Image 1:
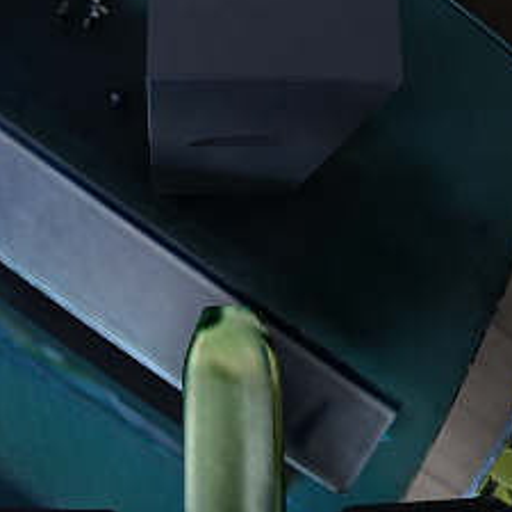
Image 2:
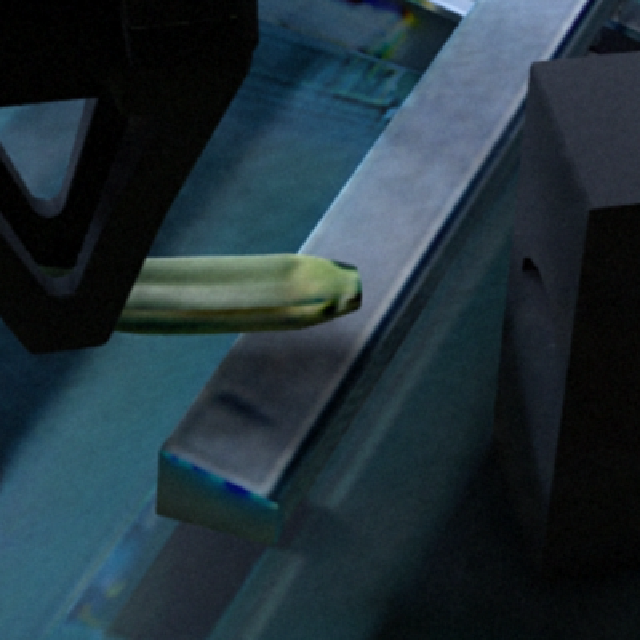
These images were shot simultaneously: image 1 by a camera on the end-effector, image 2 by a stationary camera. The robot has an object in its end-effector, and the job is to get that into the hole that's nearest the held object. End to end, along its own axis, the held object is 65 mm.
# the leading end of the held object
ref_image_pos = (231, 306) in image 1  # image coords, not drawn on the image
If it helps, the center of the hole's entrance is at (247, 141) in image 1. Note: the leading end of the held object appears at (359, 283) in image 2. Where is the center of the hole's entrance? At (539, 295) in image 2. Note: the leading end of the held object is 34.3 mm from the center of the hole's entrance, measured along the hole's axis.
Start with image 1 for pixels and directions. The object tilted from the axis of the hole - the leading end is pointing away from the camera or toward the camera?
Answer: away

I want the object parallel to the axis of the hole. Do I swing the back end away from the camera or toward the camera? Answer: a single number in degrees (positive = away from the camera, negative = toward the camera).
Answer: 4.7

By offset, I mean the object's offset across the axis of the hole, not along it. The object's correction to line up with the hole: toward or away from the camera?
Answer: Away

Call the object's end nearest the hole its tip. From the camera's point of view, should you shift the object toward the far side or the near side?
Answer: The far side
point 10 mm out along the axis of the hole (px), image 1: (248, 188)
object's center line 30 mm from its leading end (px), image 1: (233, 460)
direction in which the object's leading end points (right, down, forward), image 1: [-0.01, -0.99, 0.10]
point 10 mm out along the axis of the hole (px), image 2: (488, 301)
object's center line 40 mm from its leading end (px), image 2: (145, 292)
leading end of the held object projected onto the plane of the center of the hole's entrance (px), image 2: (535, 261)
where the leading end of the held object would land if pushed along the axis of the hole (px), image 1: (228, 135)

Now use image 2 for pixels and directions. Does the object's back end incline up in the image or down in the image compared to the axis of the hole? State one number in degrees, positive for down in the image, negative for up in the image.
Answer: -4.2

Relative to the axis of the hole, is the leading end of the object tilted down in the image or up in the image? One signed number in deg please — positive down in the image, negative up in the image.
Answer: 4.2
